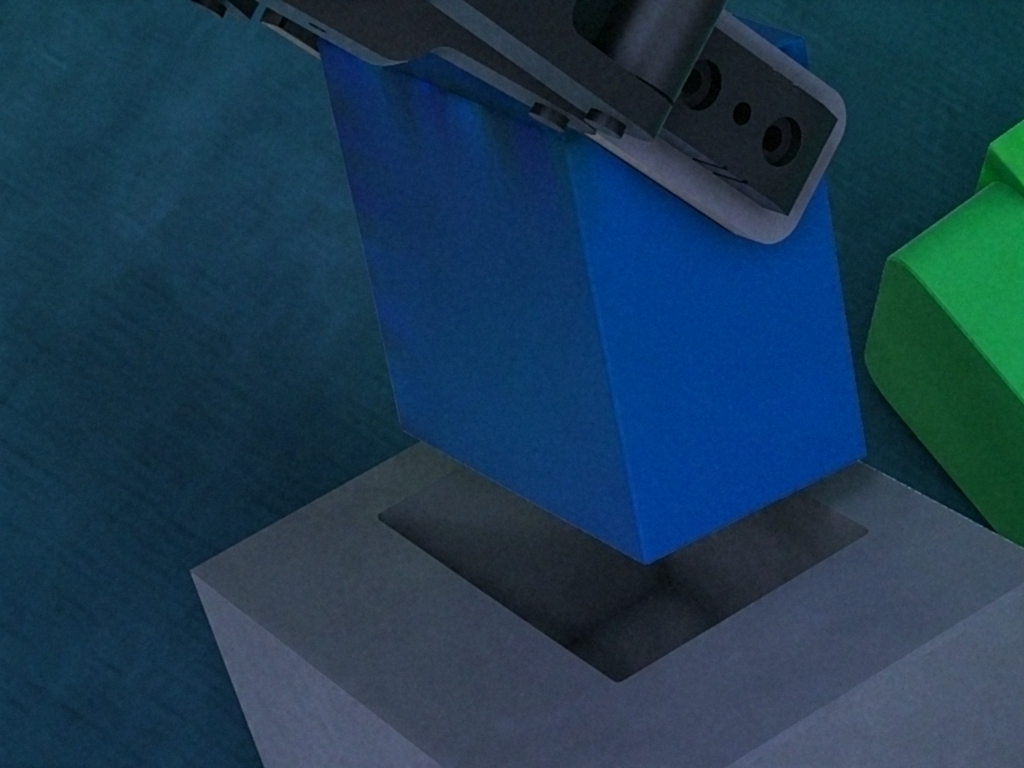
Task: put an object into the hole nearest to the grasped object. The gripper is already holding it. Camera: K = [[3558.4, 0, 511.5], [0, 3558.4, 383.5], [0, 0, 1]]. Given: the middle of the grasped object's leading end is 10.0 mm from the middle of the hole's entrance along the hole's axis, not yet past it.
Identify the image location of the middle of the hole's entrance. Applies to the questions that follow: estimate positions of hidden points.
(612, 523)
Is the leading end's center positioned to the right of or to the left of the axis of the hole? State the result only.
Right
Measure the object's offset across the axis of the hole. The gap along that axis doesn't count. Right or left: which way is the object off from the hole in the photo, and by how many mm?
Right, 5.2 mm
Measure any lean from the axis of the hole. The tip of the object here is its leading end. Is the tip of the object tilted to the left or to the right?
The tip is tilted to the left.
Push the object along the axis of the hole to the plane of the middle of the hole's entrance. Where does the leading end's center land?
(643, 502)
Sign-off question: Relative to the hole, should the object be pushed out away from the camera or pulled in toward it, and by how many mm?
In toward the camera, 3.2 mm
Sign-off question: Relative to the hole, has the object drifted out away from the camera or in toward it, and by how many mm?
Out away from the camera, 3.2 mm
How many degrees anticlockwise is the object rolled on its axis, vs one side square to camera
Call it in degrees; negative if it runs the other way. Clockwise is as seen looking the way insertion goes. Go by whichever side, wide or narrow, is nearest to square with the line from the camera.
+30
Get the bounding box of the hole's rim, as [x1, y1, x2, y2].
[372, 383, 872, 684]
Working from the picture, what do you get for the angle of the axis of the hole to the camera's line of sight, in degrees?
59
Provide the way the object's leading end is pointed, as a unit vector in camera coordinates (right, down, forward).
[0.18, 0.89, 0.43]
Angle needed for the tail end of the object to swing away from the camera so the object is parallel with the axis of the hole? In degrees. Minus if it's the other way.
-3
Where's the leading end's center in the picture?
(626, 444)
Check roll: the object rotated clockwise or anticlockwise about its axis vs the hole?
Anticlockwise
